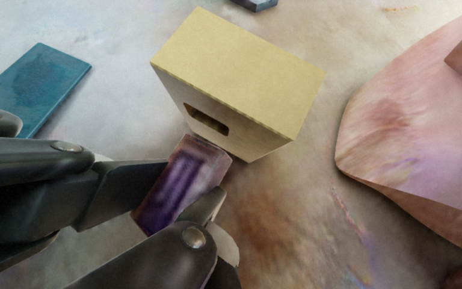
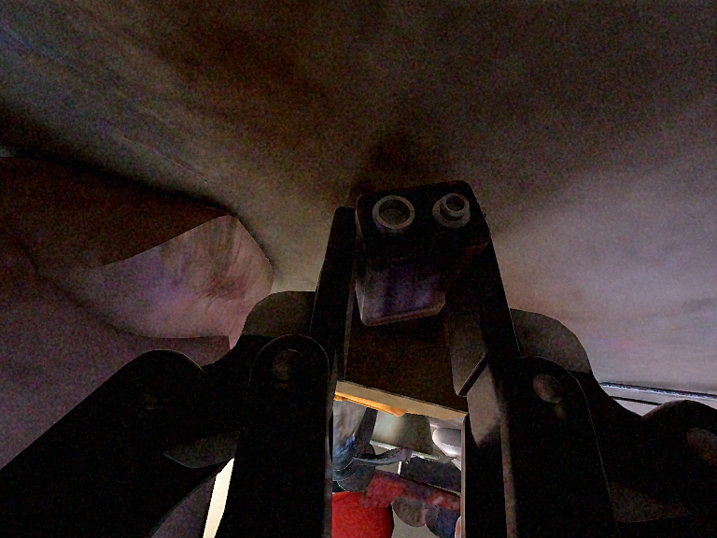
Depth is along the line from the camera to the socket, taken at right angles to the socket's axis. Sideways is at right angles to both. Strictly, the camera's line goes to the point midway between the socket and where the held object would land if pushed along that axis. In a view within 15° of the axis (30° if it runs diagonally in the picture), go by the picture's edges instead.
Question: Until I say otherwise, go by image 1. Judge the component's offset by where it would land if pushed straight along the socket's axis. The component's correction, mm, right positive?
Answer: -8.5 mm
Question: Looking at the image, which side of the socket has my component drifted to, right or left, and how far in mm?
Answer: Right, 8.5 mm
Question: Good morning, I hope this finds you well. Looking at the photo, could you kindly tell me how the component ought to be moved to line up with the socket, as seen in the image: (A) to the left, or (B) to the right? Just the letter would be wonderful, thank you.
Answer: A
